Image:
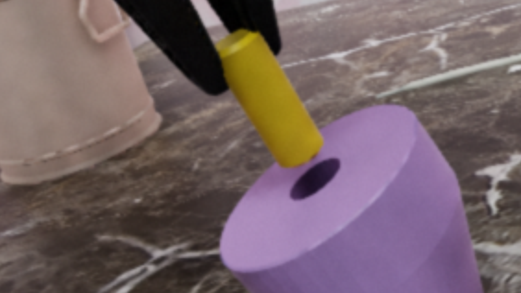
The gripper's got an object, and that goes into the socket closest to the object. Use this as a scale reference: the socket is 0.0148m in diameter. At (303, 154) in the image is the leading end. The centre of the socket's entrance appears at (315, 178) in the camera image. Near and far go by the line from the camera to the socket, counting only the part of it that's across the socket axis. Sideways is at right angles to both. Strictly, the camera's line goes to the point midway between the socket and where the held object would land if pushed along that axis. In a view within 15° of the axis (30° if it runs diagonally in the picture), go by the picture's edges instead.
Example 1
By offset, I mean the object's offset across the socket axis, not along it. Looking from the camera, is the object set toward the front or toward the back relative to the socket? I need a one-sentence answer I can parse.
It is set toward the front.

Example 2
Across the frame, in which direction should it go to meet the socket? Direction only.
left

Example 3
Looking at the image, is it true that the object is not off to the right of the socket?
No
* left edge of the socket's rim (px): (290, 197)
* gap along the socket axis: 8.2 mm
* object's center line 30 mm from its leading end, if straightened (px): (223, 52)
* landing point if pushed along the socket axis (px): (323, 180)
